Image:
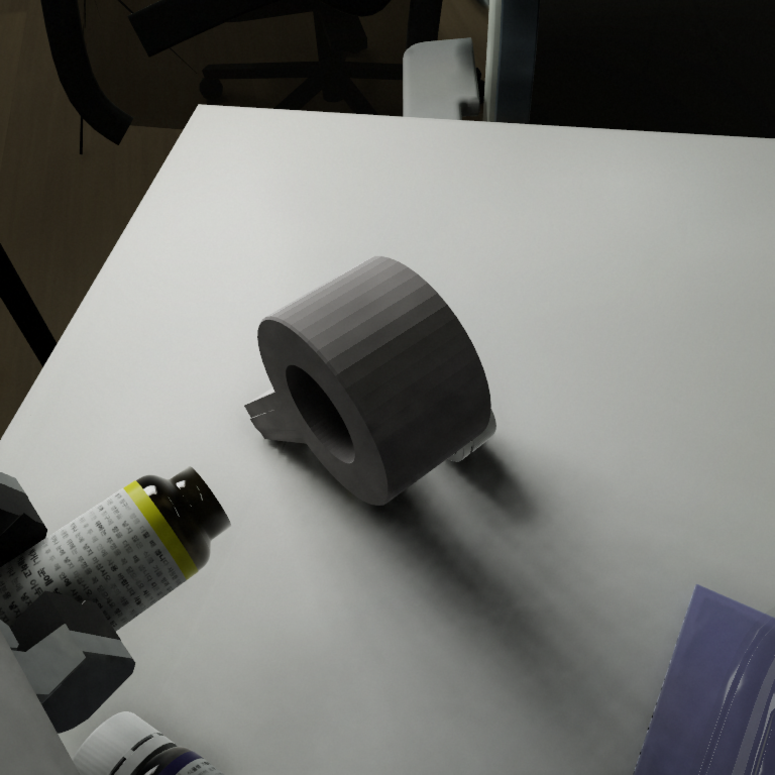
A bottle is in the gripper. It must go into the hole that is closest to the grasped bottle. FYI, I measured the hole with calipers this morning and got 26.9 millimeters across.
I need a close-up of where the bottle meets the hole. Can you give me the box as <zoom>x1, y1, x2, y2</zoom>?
<zoom>0, 230, 410, 640</zoom>
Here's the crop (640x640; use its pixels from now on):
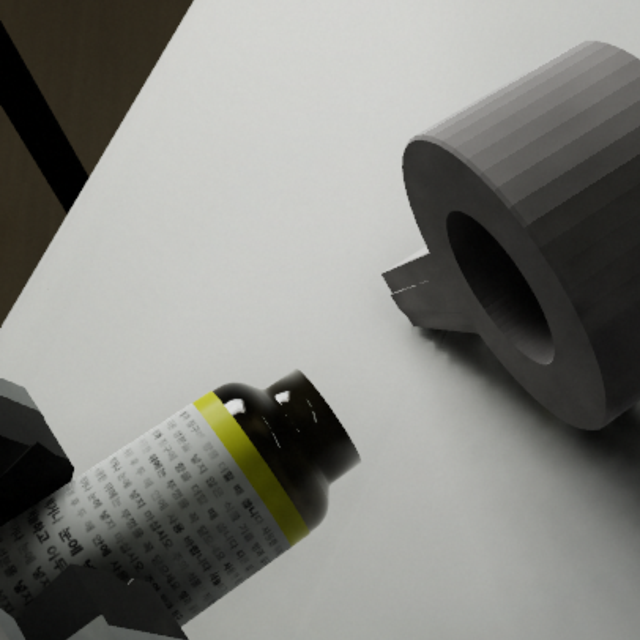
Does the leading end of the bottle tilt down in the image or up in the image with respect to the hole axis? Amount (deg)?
up, 1°
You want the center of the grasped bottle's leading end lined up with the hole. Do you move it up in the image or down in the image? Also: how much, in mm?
up, 1.9 mm
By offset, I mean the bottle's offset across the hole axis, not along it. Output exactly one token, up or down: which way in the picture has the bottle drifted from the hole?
down
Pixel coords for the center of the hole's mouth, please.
(498, 288)
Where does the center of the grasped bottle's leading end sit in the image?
(328, 416)
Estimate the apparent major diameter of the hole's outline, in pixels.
180 px
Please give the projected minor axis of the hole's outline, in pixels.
51 px
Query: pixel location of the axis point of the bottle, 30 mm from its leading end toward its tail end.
(132, 549)
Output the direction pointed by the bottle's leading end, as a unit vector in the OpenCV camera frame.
[0.76, -0.53, 0.37]
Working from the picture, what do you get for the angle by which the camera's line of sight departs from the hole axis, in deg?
74°
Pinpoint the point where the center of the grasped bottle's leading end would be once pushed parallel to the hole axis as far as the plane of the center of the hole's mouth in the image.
(505, 299)
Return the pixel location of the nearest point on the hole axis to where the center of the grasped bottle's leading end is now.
(321, 404)
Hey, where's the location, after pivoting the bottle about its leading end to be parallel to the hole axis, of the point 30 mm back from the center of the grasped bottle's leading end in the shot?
(130, 546)
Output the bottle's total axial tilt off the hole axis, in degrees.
1°
